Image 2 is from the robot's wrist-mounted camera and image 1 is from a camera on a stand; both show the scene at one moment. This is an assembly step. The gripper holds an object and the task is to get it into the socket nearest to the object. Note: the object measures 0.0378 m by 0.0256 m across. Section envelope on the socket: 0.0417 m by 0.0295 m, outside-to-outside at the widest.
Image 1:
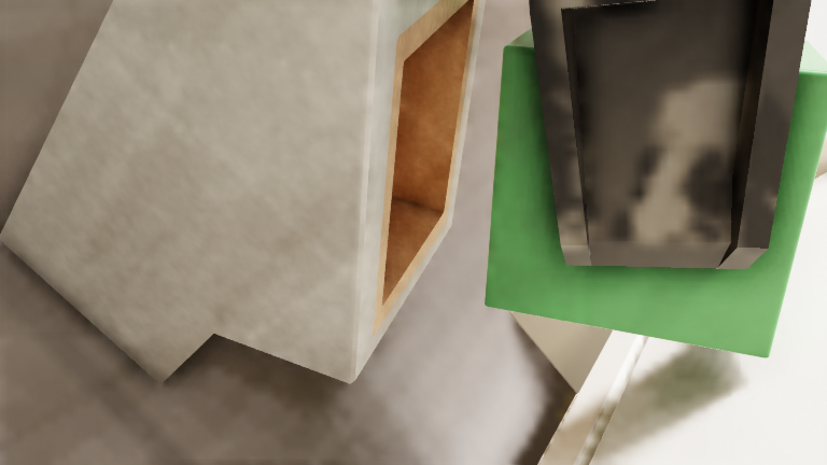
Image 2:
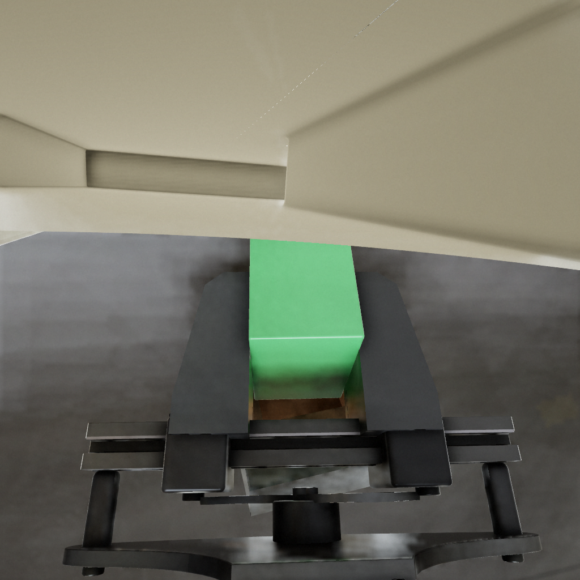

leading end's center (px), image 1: (511, 159)
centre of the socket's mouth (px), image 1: (427, 152)
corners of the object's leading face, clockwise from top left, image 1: (502, 45), (538, 20), (518, 241), (483, 307)
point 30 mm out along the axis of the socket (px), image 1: (617, 205)
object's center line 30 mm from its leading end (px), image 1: (722, 186)
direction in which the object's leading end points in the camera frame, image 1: [-0.95, -0.15, 0.29]
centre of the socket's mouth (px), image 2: (293, 357)
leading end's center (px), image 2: (294, 341)
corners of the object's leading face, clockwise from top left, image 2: (254, 292), (329, 291), (341, 398), (254, 400)
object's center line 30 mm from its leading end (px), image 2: (300, 288)
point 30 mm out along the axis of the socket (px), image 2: (299, 301)
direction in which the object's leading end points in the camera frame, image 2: [-0.04, 0.56, 0.83]
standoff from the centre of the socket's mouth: 13.1 mm
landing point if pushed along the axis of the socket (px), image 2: (292, 363)
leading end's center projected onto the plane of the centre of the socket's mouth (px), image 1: (431, 137)

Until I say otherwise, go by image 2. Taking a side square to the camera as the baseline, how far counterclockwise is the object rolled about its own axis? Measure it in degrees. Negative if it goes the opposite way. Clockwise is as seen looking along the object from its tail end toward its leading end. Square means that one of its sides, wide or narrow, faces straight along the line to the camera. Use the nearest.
8

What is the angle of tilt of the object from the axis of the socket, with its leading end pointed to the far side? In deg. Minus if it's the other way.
8

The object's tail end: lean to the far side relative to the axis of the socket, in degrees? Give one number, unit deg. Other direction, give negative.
-8

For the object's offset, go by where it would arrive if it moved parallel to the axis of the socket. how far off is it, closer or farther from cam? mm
closer, 2.4 mm

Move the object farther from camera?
Yes

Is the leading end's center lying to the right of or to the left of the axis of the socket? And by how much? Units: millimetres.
left, 0.1 mm

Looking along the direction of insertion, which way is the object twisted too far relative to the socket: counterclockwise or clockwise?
clockwise

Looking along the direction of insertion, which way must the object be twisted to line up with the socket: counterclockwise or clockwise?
counterclockwise

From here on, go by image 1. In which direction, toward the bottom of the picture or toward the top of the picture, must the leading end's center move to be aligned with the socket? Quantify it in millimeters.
down, 2.4 mm
